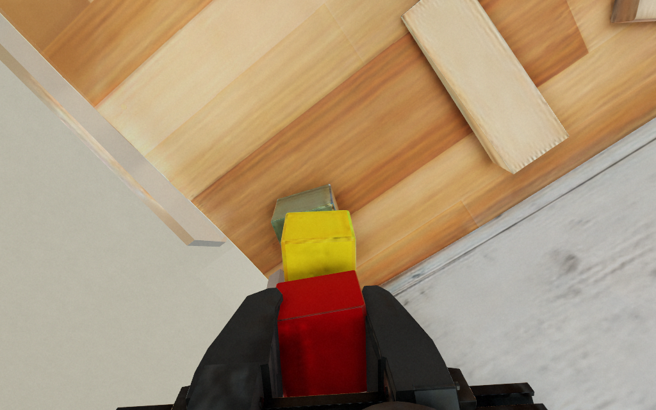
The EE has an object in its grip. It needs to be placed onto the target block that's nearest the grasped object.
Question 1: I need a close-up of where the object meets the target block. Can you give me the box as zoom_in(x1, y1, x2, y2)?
zoom_in(200, 170, 440, 410)
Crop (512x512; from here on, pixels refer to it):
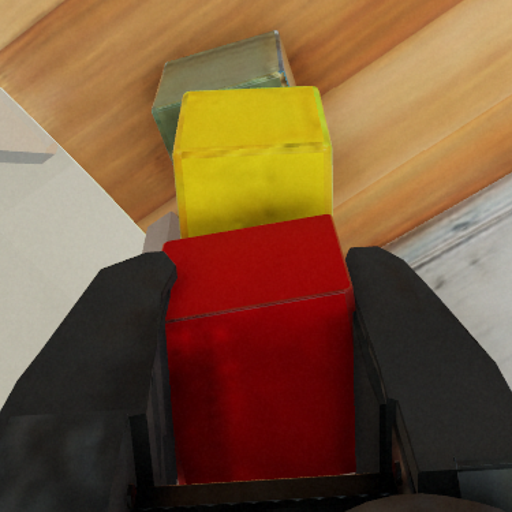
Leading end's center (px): [261, 300]
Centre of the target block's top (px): [256, 218]
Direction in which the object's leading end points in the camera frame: [-0.03, -0.19, 0.98]
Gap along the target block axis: 12 mm
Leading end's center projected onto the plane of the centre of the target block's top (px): [259, 260]

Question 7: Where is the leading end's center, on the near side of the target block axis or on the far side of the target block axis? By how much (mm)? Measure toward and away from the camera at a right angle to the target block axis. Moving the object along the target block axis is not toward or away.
9 mm to the far side

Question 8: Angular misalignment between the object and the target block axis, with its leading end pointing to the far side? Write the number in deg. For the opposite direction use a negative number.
11

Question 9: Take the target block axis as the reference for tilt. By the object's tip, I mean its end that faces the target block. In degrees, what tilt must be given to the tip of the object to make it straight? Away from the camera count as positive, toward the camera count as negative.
-11°

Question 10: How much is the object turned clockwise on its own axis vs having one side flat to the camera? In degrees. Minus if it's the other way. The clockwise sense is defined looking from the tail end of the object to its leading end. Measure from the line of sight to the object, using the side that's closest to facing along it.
-8

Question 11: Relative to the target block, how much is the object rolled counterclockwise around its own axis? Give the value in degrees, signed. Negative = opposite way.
7
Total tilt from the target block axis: 11°
